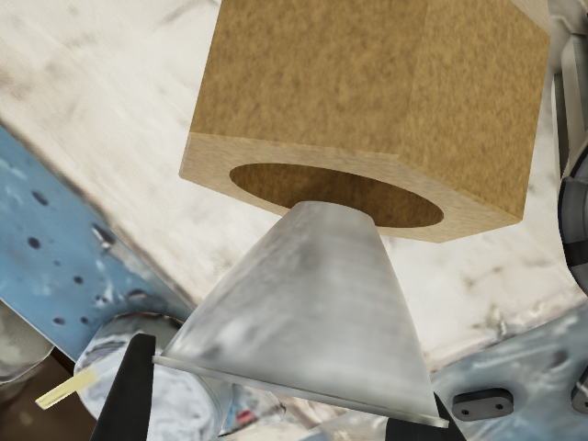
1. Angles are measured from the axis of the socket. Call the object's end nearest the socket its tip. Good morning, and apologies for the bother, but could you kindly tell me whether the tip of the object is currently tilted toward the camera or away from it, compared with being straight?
Away
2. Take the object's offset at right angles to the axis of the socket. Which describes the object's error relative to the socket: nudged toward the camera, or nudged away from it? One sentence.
It's nudged away from the camera.
